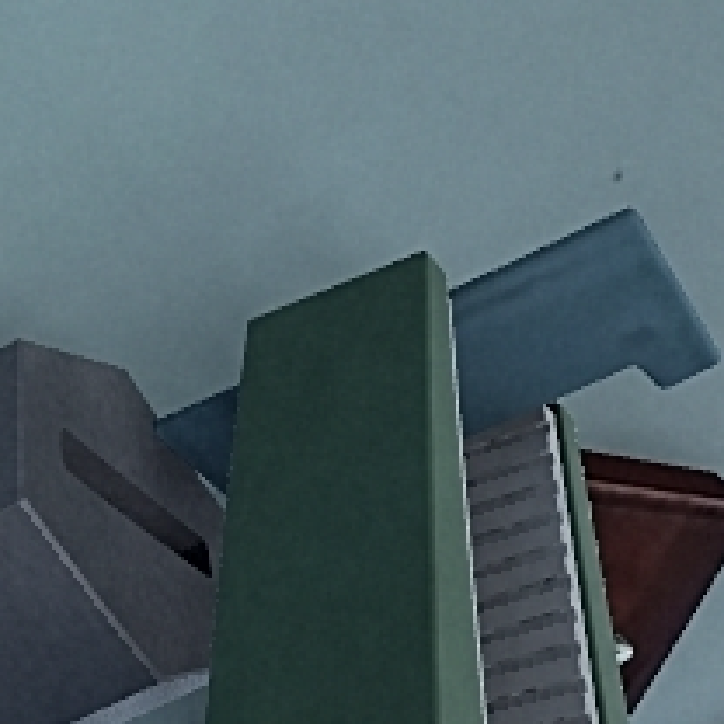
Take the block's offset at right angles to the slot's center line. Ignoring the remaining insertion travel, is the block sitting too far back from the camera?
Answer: Yes.
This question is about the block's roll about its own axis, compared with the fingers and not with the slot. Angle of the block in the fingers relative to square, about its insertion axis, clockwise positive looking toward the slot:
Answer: +3.6°
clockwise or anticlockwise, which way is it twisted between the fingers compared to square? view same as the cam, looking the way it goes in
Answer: clockwise
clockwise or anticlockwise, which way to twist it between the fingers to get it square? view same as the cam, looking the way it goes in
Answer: anticlockwise
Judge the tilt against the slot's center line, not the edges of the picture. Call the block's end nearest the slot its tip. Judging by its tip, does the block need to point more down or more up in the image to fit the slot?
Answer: down
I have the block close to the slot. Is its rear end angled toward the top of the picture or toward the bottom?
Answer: Bottom
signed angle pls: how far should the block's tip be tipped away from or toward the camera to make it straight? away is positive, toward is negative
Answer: -7.4°
